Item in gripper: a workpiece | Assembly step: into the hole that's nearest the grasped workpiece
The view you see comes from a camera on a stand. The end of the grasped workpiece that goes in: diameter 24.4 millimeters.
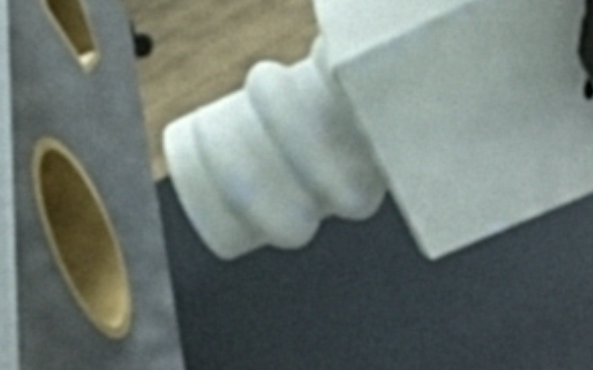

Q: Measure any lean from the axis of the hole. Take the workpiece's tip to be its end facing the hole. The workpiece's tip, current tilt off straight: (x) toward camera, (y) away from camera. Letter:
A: y
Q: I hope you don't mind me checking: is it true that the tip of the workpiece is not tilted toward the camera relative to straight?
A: Yes
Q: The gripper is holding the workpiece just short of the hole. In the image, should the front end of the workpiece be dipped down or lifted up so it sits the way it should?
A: up
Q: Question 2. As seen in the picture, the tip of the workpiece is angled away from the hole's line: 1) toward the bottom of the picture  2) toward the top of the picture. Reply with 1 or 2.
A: 1
